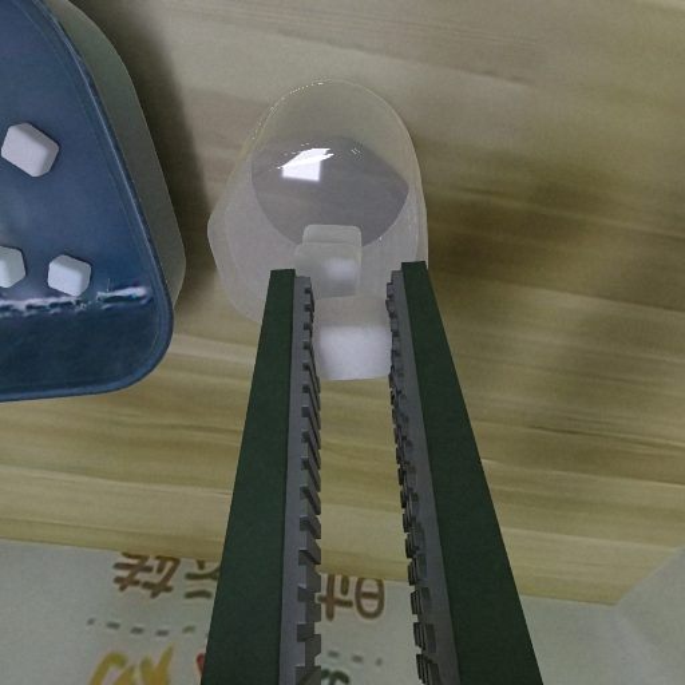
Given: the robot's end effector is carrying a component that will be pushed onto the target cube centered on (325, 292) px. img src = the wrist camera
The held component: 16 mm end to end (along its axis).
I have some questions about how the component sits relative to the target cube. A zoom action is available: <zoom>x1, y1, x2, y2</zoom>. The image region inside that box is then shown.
<zoom>250, 190, 450, 390</zoom>
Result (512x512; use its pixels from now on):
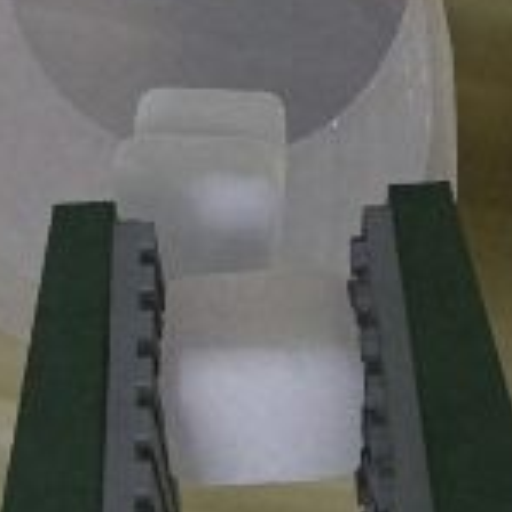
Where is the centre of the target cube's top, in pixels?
(192, 261)
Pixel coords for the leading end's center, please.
(258, 324)
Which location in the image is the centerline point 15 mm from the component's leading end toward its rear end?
(263, 422)
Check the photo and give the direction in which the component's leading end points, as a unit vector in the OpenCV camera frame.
[-0.01, -0.56, 0.83]
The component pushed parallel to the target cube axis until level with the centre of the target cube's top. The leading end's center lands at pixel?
(258, 278)
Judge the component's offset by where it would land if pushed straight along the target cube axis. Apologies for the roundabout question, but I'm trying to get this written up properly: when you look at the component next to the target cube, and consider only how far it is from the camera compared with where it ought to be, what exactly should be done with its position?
Move it closer to the camera
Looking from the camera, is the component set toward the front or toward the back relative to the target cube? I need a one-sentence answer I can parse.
It is set toward the back.
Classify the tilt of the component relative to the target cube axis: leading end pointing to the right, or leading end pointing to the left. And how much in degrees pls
left, 1°
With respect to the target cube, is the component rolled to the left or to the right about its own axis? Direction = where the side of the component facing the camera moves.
left
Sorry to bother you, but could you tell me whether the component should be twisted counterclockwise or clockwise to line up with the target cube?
Clockwise
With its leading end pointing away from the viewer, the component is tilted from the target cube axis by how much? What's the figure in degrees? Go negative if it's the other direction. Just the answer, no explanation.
1
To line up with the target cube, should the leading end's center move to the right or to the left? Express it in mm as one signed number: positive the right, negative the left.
-6.2
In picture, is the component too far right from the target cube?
Yes
